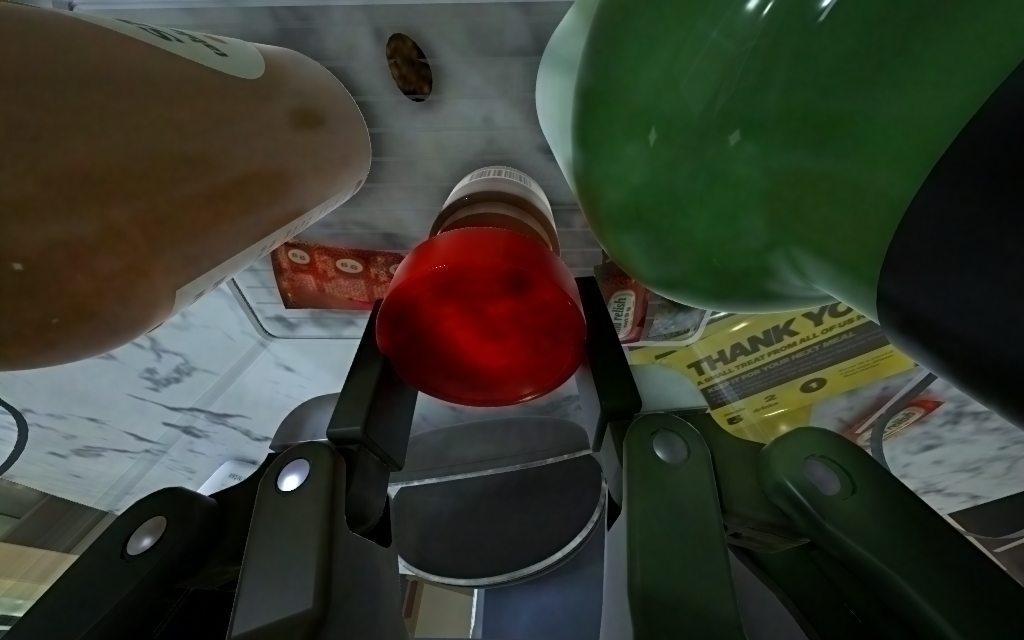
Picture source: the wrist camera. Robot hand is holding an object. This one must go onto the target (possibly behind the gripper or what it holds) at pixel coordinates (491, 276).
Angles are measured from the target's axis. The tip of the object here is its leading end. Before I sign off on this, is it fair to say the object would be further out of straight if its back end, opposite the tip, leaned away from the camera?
Yes

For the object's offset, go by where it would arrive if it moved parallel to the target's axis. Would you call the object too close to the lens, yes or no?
Yes

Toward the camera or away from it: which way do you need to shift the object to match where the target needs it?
Away
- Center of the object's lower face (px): [486, 312]
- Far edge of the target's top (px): [484, 326]
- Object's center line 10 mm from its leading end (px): [483, 342]
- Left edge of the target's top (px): [426, 266]
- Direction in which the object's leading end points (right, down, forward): [0.00, -0.68, 0.74]
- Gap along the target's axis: 24.0 mm
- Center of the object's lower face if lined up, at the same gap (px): [484, 324]
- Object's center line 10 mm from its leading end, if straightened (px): [482, 339]
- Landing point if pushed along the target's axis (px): [493, 266]
